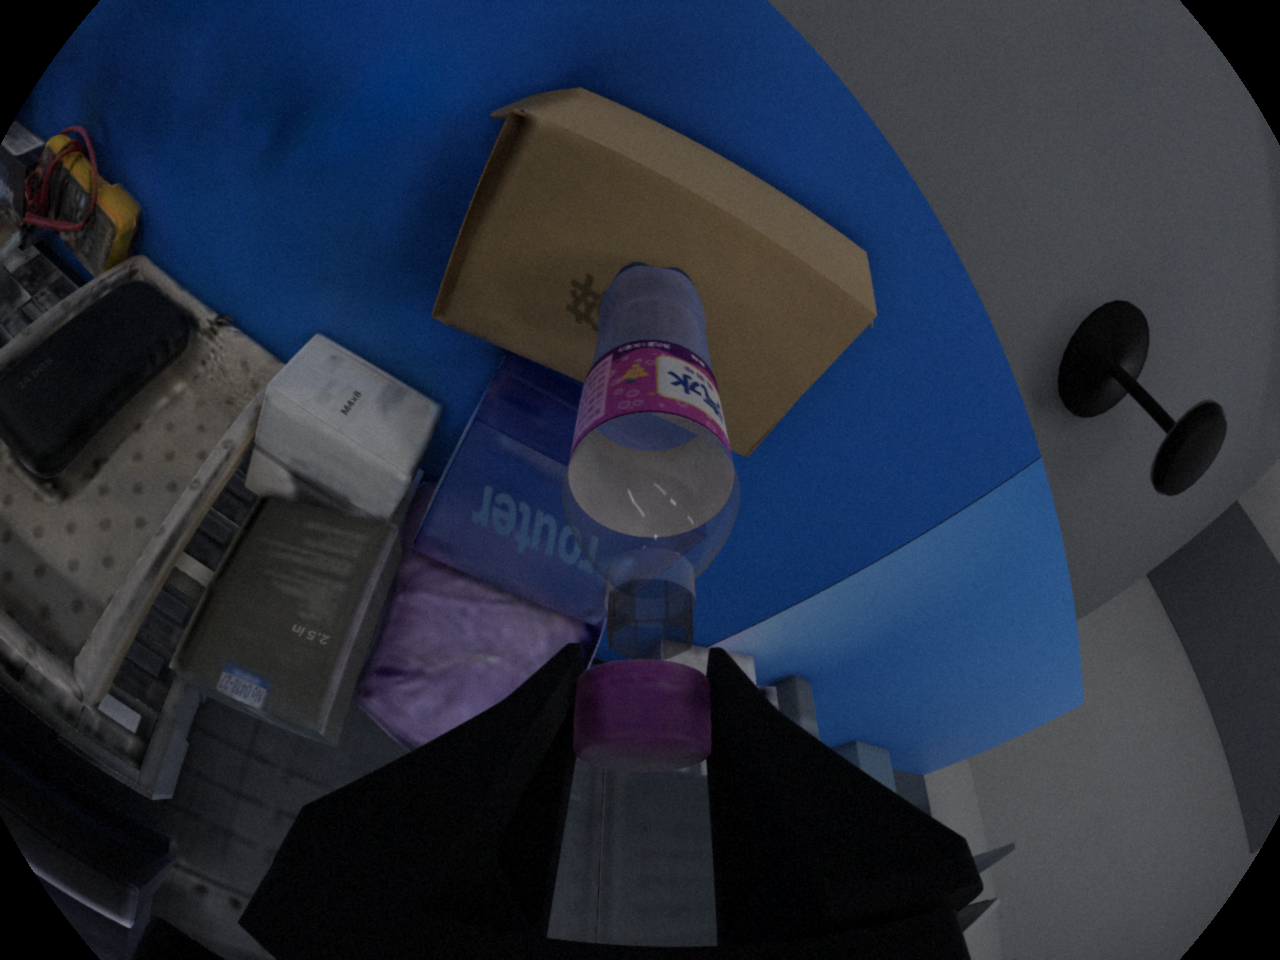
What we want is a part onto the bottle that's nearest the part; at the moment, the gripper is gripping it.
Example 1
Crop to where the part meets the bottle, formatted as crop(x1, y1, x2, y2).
crop(420, 450, 790, 820)
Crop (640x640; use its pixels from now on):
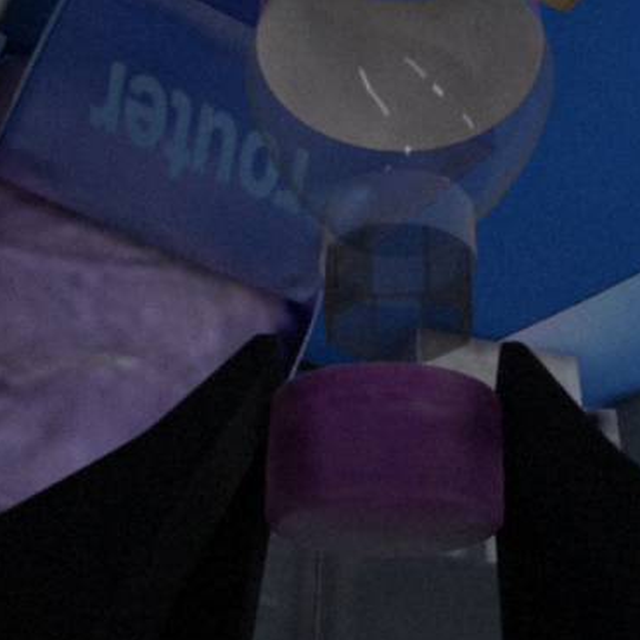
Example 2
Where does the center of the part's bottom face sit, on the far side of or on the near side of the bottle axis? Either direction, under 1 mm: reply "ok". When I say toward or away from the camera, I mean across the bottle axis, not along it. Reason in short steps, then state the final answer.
Leading end at [385, 410], bottle at [397, 330]
Gap along the axis ≈ 20.2 mm
Pushed straight on, it lands at [387, 281]
Its miss has a component of 48.5 px to the near side
Scale that way ≈ 3.29 px/mm
Offset = 48.5 / 3.29 = 14.7 mm
Answer: near side
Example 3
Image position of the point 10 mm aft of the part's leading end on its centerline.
[384, 481]
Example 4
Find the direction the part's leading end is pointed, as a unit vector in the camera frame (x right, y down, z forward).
[0.02, -0.68, 0.73]
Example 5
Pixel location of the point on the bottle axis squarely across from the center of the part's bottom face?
[397, 449]
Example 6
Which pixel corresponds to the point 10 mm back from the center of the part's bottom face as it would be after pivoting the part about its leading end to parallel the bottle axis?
[384, 481]
